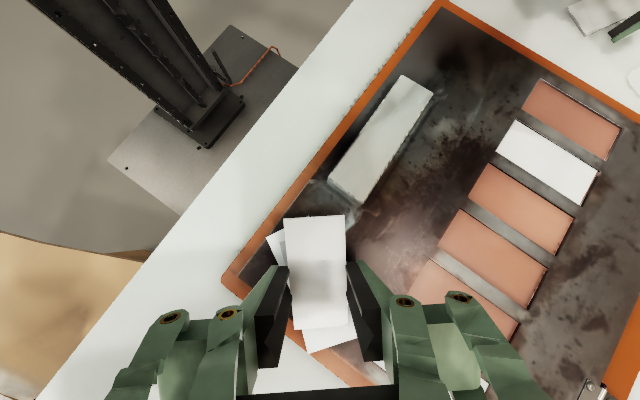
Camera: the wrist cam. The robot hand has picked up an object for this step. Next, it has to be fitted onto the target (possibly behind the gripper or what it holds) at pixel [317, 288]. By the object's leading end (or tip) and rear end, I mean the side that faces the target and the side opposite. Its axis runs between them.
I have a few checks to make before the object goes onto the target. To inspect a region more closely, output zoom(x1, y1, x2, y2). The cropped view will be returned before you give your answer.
zoom(200, 120, 480, 400)
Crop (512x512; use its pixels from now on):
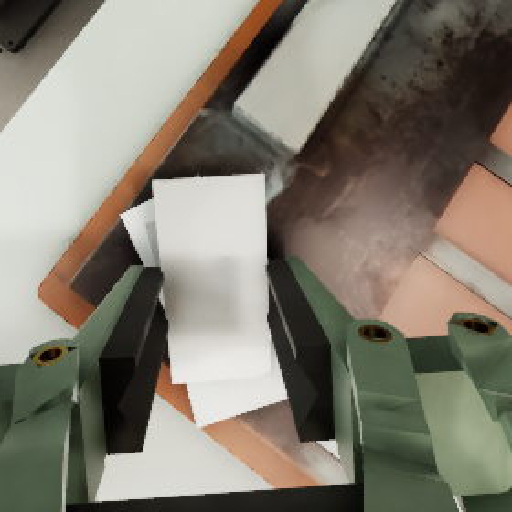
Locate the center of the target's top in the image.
(215,308)
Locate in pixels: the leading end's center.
(215,282)
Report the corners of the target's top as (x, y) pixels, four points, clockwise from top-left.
(144,222), (232,197), (290,398), (196,429)
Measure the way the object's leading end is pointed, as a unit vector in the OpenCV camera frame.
[-0.03, -0.22, 0.97]
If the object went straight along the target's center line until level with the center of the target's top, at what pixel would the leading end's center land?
(215,273)
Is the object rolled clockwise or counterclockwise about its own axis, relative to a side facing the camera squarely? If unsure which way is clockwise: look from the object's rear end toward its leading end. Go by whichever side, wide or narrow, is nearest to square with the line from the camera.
Counterclockwise
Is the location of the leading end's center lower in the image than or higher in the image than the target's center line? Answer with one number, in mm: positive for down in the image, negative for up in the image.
-12
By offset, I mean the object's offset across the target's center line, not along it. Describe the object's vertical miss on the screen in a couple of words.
Too far up
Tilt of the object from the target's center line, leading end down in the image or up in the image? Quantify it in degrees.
22° up
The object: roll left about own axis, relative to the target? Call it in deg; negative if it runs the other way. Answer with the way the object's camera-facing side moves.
-12
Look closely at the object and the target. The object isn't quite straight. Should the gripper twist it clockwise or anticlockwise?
anticlockwise
